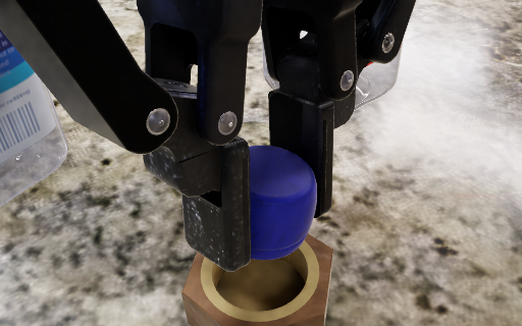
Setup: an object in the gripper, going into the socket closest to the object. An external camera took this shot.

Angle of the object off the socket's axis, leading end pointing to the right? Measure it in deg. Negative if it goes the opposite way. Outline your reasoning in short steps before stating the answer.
Leading end at (257, 226)
20 mm back along its center line: (266, 176)
If it were straight, that would be at (255, 179)
The difference has a component of 11.8 px to the right
At about 3.5 px/mm, that's 11.8 / 3.5 = 3.4 mm
Its rear end leans asin(3.4 / 20) = 10° that way, so its leading end points to the left
Answer: -10

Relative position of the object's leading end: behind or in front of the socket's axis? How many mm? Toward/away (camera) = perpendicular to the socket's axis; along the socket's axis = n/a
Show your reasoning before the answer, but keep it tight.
Leading end at (257, 226), socket at (259, 269)
Gap along the axis ≈ 24.0 mm
Pushed straight in, it lands at (260, 273)
Its miss has a component of 4.0 px toward the viewer
Scale that way ≈ 2.4 px/mm
Offset = 4.0 / 2.4 = 1.7 mm
Answer: 1.7 mm in front

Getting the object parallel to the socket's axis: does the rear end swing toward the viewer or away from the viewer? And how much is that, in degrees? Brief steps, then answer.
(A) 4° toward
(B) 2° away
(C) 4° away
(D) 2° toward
Leading end at (257, 226)
20 mm back along its center line: (266, 176)
If it were straight, that would be at (255, 179)
The difference has a component of 3.1 px away from the viewer
At about 2.4 px/mm, that's 3.1 / 2.4 = 1.3 mm
Its rear end leans asin(1.3 / 20) = 4° that way, so its leading end points toward the viewer
Answer: A
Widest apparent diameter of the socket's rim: 96 px
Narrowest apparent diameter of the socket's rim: 78 px
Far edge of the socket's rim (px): (257, 232)
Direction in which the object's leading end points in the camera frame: [-0.13, 0.79, 0.60]
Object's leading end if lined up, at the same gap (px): (257, 222)
